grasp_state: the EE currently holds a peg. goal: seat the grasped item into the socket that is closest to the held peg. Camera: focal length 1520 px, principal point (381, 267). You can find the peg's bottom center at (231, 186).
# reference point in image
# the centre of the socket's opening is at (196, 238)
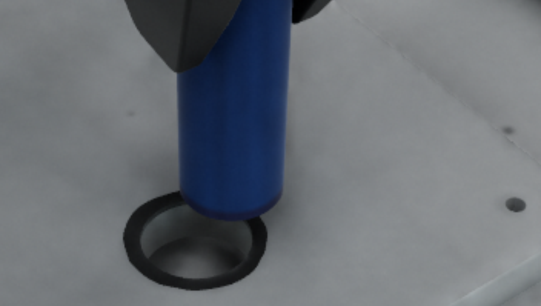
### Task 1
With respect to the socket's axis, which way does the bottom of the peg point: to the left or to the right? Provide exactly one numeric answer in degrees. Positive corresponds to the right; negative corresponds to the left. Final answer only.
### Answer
0

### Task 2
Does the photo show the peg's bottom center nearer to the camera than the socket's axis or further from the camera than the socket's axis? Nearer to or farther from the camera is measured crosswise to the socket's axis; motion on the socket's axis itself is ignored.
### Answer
Further

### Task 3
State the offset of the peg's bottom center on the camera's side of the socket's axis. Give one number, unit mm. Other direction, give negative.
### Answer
-6

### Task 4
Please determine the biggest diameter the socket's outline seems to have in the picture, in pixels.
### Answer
112 px

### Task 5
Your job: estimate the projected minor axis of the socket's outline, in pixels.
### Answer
79 px

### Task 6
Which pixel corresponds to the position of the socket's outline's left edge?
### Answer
(140, 238)

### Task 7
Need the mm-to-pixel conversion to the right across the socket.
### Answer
6.6

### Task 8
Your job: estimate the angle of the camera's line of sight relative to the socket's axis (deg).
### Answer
45°

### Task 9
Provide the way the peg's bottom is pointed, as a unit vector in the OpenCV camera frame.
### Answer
[-0.08, 0.68, 0.72]

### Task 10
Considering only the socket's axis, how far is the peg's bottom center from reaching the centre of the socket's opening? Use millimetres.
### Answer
5 mm

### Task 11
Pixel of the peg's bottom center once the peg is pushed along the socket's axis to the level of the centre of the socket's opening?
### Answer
(231, 211)
